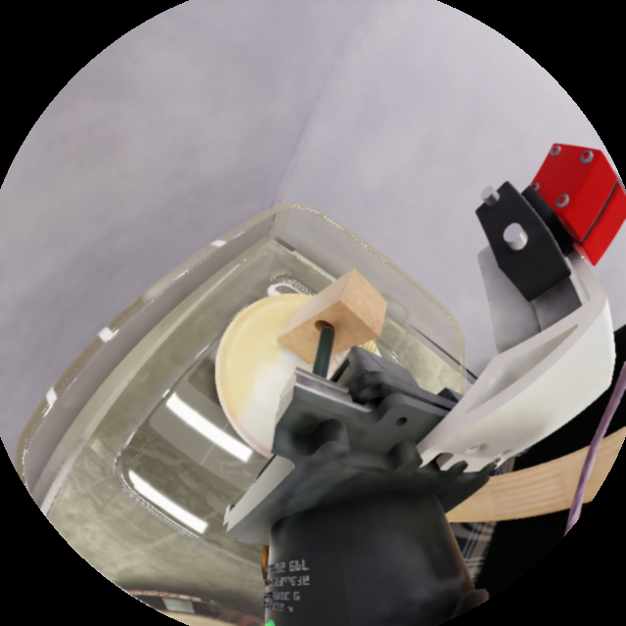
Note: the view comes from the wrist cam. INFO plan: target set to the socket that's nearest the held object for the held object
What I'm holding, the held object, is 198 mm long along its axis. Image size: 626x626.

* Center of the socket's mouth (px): (324, 327)
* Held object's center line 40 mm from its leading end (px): (320, 368)
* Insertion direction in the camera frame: [0.36, -0.67, 0.65]
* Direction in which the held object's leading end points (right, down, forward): [0.19, -0.69, 0.70]
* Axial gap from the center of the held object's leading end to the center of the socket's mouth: 2 mm
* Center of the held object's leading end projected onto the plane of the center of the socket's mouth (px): (329, 327)
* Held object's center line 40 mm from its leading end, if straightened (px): (311, 367)

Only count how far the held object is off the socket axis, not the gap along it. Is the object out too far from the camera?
No

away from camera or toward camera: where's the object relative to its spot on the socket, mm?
toward camera, 2 mm

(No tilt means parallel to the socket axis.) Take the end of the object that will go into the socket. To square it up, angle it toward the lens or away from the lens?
Toward the lens

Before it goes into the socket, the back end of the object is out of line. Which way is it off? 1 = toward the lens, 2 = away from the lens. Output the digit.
1

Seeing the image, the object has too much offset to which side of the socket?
The right

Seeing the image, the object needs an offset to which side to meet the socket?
The left

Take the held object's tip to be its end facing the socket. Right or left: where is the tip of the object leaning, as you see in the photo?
left
